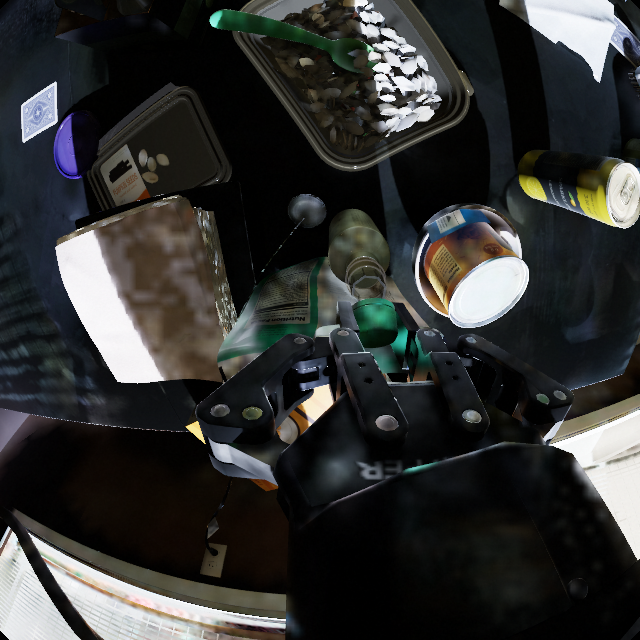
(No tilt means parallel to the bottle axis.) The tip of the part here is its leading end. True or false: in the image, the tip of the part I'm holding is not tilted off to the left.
True
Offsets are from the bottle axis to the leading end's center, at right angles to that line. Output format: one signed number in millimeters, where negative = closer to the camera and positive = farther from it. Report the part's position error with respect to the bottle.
6
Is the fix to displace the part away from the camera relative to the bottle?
No
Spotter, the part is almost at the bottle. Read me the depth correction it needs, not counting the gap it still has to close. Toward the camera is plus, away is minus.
+6 mm
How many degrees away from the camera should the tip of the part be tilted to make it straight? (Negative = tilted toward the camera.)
31°
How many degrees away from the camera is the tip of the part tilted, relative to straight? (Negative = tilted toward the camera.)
-31°
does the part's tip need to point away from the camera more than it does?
yes
